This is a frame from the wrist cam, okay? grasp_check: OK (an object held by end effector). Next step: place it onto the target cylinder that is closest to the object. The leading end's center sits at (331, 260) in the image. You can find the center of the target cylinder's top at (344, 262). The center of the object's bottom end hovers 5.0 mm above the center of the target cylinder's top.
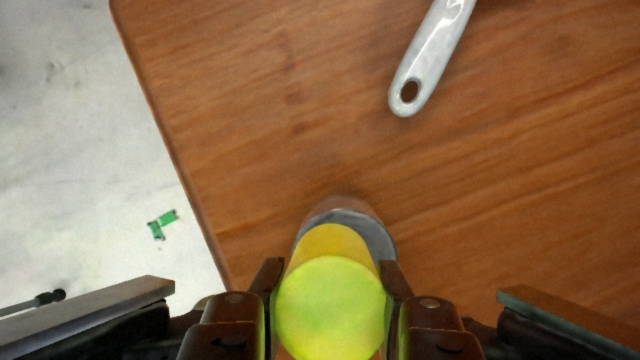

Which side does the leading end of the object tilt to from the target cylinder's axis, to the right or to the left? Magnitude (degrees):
0 degrees
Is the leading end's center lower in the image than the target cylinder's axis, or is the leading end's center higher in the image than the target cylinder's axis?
higher
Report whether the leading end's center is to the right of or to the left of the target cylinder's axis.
left
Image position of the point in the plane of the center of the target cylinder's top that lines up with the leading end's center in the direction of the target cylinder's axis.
(331, 257)
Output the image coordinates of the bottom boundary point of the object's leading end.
(331, 298)
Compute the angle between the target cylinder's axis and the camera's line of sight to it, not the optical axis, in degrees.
15
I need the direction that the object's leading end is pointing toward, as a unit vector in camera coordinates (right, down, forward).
[0.03, -0.04, 1.00]
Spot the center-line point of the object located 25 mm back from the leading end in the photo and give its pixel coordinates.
(331, 277)
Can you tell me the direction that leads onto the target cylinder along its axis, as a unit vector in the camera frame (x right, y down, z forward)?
[0.03, -0.07, 1.00]
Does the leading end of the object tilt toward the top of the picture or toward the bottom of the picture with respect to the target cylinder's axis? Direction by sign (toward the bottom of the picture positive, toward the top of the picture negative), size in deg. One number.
1
